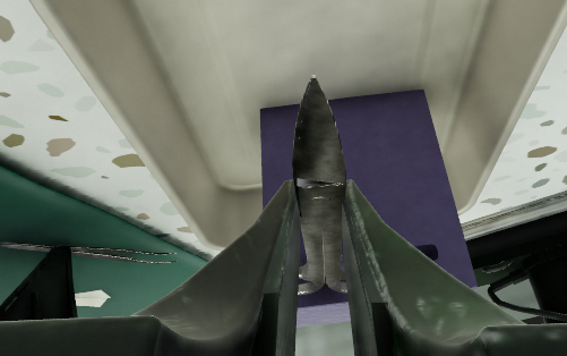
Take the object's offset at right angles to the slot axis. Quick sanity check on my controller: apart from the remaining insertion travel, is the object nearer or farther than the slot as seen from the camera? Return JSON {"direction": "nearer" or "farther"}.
{"direction": "nearer"}
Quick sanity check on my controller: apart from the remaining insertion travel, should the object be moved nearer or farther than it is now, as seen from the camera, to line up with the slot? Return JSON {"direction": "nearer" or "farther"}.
{"direction": "farther"}
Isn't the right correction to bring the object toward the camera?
No
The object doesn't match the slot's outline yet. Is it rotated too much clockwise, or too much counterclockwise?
It's rotated too much clockwise.
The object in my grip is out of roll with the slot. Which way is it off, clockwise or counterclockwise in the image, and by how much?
Clockwise, by 5°.
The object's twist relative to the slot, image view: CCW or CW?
CW
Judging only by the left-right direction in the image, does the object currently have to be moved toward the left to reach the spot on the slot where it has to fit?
No
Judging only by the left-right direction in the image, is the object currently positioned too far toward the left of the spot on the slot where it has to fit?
Yes
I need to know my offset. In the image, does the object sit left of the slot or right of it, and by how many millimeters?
Left of it, 17.8 mm
